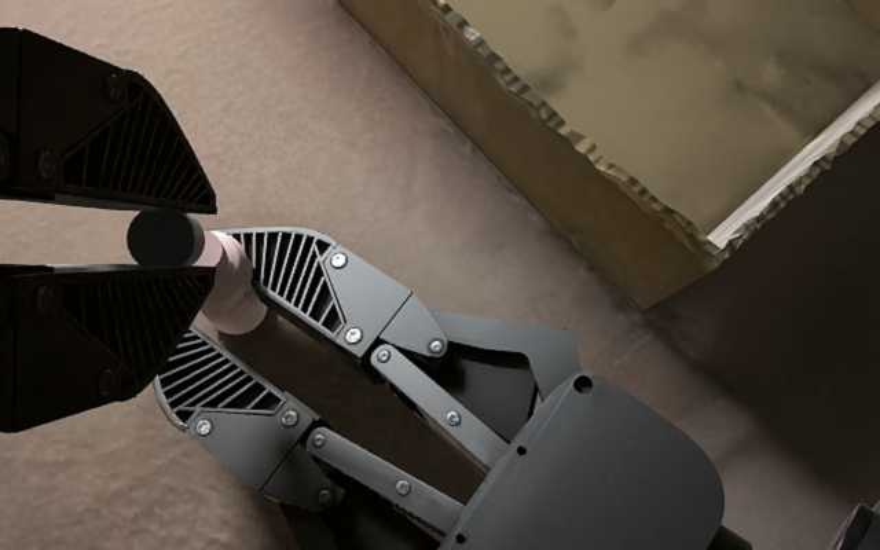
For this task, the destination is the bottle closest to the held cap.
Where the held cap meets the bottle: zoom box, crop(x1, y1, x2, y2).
crop(110, 170, 250, 310)
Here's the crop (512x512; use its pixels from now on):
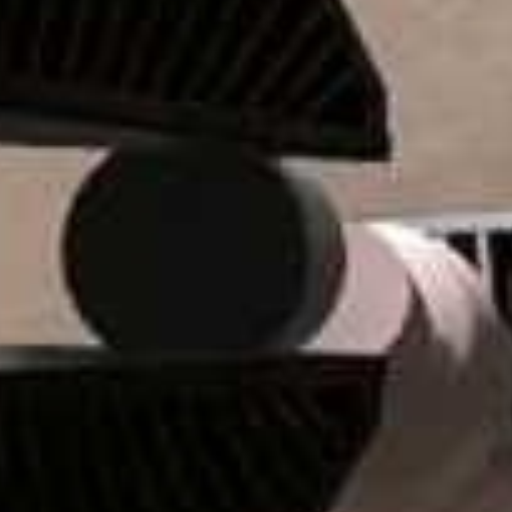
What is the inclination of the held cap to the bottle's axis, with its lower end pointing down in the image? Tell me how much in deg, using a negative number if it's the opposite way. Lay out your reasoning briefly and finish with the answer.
Lower end at [234, 257]
10 mm back along its center line: [200, 253]
If it were straight, that would be at [201, 213]
The difference has a component of 38.7 px down in the image
At about 15.19 px/mm, that's 38.7 / 15.19 = 2.5 mm
Its back end leans asin(2.5 / 10) = 14° that way, so its lower end points up in the image
Answer: -14
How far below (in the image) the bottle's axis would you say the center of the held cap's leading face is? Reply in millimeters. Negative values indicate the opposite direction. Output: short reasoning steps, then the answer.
Lower end at [234, 257], bottle at [328, 295]
Gap along the axis ≈ 14.1 mm
Pushed straight on, it lands at [276, 311]
Its miss has a component of 17.7 px down in the image
Scale that way ≈ 13.61 px/mm
Offset = 17.7 / 13.61 = 1.3 mm
Answer: 1.3
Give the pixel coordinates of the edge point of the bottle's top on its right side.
[411, 297]
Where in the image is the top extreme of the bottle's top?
[334, 217]
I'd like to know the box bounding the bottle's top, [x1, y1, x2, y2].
[247, 218, 409, 373]
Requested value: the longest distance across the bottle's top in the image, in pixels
165
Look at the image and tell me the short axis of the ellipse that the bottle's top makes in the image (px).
154
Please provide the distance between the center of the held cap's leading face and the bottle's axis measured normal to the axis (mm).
3.8
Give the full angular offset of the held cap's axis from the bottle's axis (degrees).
15
